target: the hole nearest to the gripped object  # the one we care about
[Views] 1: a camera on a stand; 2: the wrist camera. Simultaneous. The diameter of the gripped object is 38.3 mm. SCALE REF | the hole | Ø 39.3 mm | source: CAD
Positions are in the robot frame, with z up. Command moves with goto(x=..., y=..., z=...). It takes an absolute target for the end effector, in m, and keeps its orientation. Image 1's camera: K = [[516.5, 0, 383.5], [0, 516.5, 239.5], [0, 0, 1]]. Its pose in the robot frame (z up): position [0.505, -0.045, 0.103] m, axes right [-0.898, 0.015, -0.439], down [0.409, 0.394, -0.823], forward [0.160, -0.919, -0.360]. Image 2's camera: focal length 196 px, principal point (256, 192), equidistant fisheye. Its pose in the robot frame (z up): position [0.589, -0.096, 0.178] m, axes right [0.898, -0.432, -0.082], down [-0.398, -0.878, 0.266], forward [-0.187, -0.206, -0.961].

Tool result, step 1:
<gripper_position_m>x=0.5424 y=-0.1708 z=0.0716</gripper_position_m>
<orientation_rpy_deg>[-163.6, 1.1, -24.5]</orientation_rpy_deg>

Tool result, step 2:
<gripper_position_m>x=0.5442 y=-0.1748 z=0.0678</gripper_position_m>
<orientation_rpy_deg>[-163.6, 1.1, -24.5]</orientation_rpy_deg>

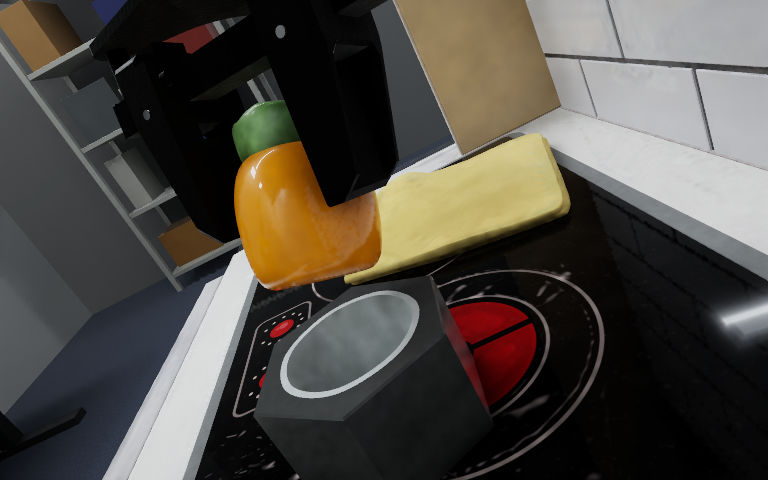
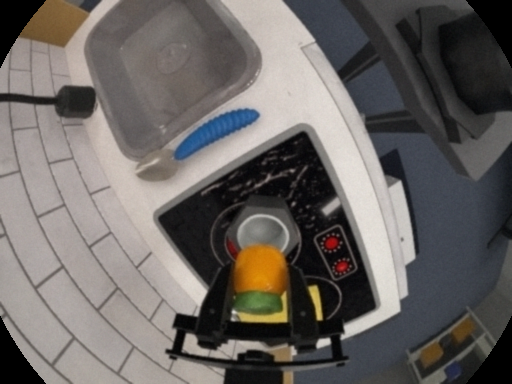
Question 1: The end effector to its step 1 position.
goto(x=0.5424, y=-0.1708, z=0.0716)
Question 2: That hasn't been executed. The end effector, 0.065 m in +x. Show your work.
Now at x=0.5442 y=-0.1748 z=0.0678
Move by x=0.0650 y=0.0000 z=0.0000
x: 0.5442 + 0.0650 = 0.6092
y: -0.1748 + 0.0000 = -0.1748
z: 0.0678 + 0.0000 = 0.0678
Final answer: goto(x=0.6092, y=-0.1748, z=0.0678)
